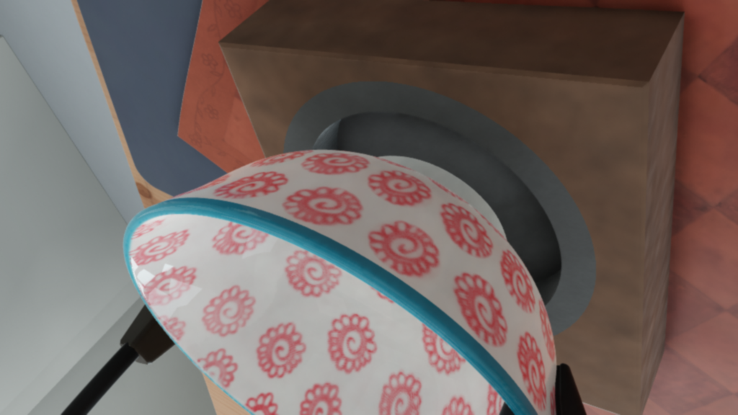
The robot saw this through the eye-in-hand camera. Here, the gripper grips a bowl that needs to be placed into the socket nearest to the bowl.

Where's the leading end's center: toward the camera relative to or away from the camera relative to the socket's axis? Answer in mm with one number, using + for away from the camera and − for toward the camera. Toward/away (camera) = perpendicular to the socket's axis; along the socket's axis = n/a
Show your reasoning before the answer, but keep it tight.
Leading end at [427, 220], socket at [425, 227]
Gap along the axis ≈ 4.2 mm
Pushed straight in, it lands at [433, 211]
Its miss has a component of 18.6 px toward the camera
Scale that way ≈ 2.04 px/mm
Offset = 18.6 / 2.04 = 9.1 mm
=> -9.1
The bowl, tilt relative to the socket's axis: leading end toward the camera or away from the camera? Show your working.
If it were straight, the bowl would be seen about 53° from end-on
It's seen about 55° from end-on
Its back end leans 55 - 53 = 2° away from the camera, so its leading end points toward the camera
=> Toward
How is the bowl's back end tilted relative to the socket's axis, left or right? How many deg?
Right, 1 degree
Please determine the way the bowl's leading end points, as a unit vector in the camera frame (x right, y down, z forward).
[0.49, -0.68, 0.54]
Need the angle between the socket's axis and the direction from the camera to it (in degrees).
54 degrees
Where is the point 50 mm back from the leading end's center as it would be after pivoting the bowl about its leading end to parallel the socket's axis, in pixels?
[335, 352]
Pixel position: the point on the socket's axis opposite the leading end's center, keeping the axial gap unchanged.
[418, 237]
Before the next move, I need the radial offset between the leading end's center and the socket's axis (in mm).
9.1 mm
